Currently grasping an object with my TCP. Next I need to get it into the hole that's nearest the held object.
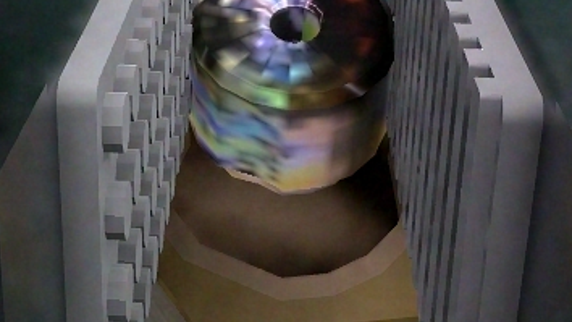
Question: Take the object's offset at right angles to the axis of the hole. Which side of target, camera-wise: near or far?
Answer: Far.

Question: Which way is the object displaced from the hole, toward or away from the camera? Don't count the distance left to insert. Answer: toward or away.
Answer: away

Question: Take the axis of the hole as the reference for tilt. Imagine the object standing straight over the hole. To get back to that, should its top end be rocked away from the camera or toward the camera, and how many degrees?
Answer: Toward the camera, 11 degrees.

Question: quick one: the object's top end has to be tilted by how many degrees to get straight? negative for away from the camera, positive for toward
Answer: +11°

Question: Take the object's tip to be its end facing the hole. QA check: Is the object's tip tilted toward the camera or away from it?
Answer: The tip is tilted 11° toward the camera.
